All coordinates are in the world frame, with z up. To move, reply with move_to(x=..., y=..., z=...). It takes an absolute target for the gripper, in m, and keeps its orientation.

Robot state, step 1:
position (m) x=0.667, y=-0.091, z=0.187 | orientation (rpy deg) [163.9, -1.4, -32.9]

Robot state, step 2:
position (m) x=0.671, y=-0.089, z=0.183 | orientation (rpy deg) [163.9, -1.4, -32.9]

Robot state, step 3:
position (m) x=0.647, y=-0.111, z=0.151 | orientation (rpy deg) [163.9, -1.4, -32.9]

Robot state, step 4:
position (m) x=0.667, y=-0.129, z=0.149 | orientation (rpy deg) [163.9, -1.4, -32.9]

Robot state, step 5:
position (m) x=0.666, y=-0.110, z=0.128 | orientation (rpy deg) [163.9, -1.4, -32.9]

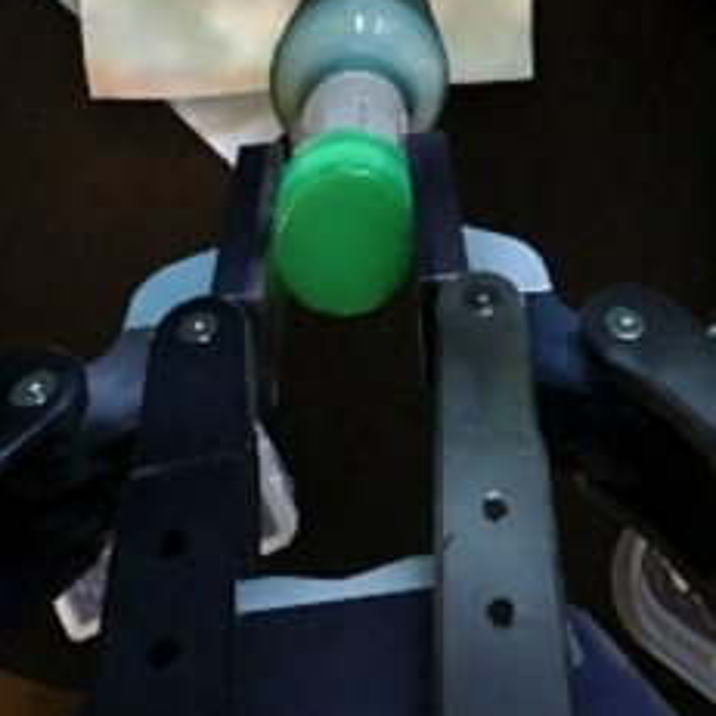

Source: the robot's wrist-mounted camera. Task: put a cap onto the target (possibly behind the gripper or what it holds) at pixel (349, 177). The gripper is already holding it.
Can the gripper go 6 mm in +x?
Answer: move_to(x=0.672, y=-0.110, z=0.128)
